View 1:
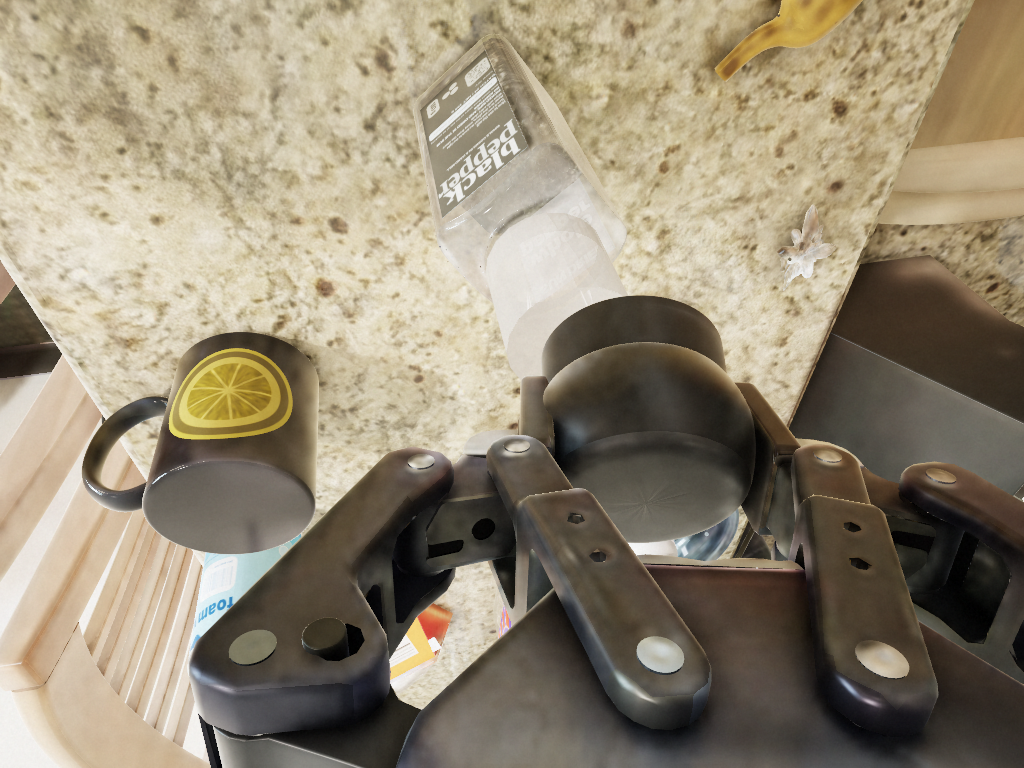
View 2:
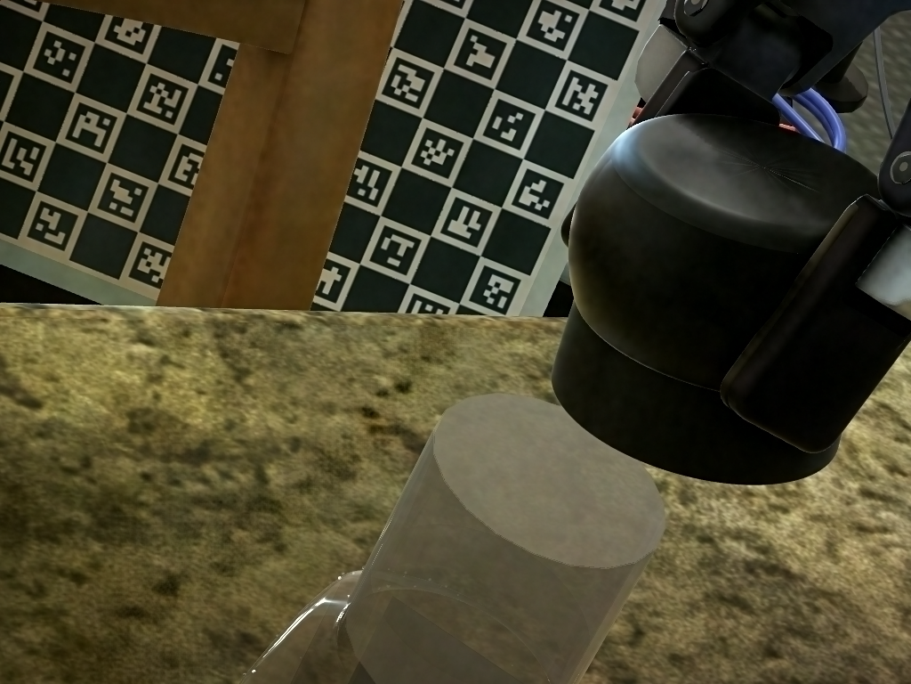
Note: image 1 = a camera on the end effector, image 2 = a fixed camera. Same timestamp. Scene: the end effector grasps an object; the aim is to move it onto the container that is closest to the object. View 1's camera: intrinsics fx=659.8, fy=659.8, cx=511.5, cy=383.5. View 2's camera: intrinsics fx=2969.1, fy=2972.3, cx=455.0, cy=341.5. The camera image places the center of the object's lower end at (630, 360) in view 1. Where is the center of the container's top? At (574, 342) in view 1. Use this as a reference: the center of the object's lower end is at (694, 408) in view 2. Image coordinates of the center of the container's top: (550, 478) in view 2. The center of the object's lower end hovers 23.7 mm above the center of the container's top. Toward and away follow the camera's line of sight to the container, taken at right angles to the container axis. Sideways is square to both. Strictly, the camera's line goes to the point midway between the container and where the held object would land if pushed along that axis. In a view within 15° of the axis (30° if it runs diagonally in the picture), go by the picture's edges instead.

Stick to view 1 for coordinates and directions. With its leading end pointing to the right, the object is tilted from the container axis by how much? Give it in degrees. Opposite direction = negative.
+13

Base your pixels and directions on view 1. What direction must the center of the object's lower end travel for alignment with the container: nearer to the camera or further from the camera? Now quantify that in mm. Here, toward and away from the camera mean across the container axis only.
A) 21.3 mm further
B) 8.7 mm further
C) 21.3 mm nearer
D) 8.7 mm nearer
B
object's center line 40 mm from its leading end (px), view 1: (644, 490)
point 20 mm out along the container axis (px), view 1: (591, 388)
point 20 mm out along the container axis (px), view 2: (598, 388)
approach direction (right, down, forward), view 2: [-0.37, 0.75, 0.55]
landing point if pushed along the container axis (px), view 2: (635, 513)
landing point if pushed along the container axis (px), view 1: (605, 306)
